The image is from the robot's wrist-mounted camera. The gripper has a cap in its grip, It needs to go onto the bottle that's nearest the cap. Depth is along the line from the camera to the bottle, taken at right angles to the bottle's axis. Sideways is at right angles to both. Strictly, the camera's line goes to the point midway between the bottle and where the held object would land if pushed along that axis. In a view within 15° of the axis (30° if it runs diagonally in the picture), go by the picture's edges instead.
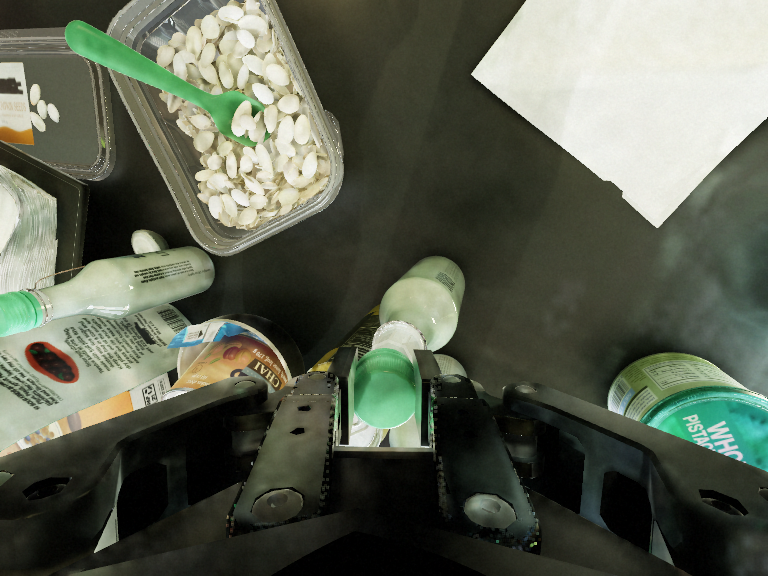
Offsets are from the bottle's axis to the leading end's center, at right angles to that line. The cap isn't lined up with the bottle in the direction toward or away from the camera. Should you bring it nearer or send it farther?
Nearer
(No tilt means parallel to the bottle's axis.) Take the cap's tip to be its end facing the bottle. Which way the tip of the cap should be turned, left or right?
It should be turned to the right.
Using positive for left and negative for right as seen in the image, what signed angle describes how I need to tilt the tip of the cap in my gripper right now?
-13°
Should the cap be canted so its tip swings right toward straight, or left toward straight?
Right
